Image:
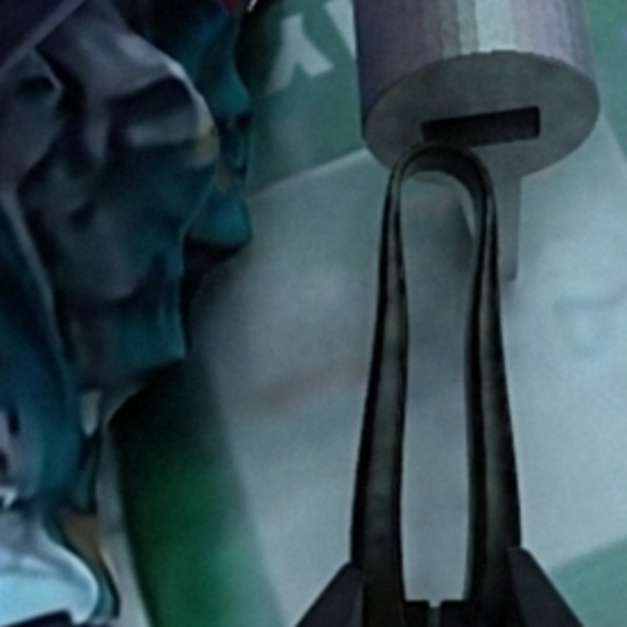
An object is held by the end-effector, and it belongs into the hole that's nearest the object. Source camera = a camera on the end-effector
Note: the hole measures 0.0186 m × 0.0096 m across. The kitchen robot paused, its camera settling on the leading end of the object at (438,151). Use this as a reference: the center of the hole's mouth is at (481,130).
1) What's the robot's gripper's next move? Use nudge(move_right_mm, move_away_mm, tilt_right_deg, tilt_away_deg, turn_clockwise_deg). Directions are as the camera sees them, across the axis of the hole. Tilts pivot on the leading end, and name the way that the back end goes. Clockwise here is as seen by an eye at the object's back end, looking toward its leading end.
nudge(7.1, -1.5, 5, 0, -17)
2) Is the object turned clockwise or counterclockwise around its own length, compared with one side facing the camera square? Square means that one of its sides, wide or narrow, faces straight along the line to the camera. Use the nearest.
Clockwise
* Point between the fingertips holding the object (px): (435,586)
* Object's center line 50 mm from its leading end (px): (436,463)
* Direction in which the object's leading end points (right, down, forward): [0.00, -0.97, 0.23]
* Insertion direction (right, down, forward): [-0.09, -0.97, 0.23]
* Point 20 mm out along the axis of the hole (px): (494,248)
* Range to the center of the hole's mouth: 13.0 cm
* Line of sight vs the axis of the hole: 59.5°
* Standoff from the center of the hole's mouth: 1.9 mm
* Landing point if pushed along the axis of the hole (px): (437,140)
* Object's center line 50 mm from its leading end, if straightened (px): (469,462)
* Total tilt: 5.4°
